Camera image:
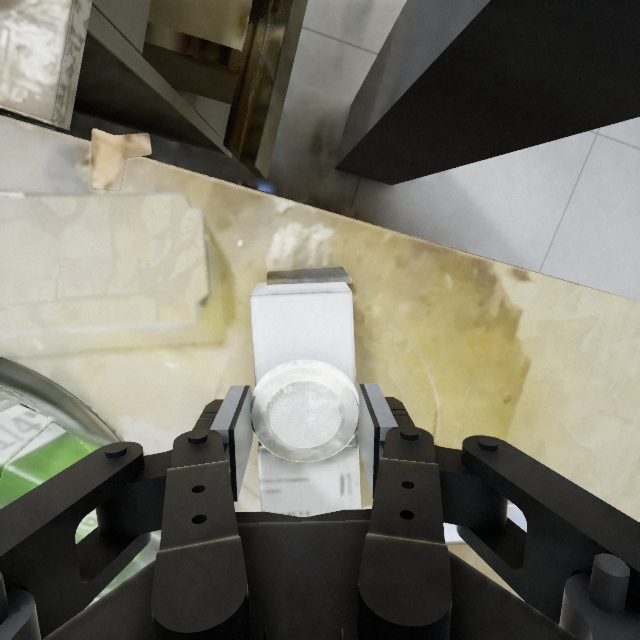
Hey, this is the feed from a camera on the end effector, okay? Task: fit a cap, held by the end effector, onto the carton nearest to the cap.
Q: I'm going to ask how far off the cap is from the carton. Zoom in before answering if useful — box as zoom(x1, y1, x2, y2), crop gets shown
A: zoom(70, 190, 430, 550)
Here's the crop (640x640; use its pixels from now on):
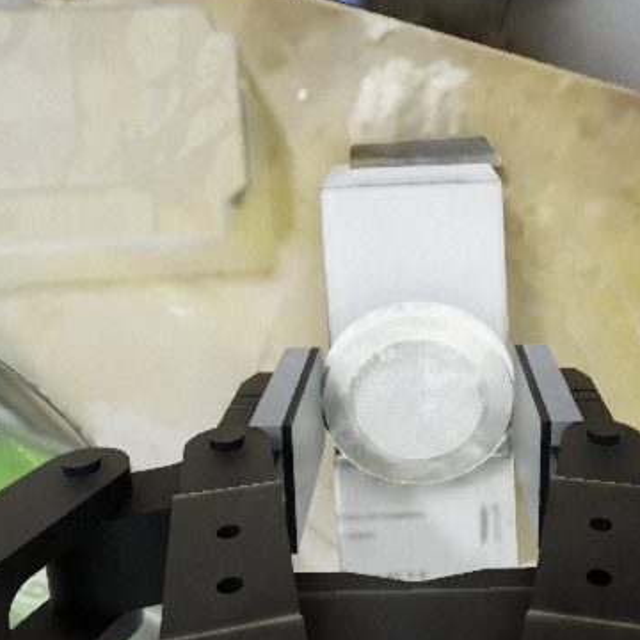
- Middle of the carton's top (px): x=419, y=328
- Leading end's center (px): x=418, y=389
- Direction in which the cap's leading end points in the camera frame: [-0.03, -0.31, 0.95]
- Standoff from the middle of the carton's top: 7.7 mm
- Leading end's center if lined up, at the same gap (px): x=420, y=342
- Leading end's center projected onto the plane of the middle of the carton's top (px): x=417, y=373
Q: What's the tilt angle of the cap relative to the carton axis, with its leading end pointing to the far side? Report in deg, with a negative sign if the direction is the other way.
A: -5
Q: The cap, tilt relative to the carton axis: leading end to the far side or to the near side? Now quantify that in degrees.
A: Near side, 5 degrees
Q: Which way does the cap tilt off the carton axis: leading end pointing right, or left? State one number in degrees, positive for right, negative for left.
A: 2
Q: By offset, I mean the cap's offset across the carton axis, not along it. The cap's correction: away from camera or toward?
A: Toward the camera.
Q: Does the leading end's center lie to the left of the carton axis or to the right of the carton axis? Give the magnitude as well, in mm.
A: Left, 1.1 mm
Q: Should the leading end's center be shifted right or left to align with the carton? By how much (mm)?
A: Right, 1.1 mm
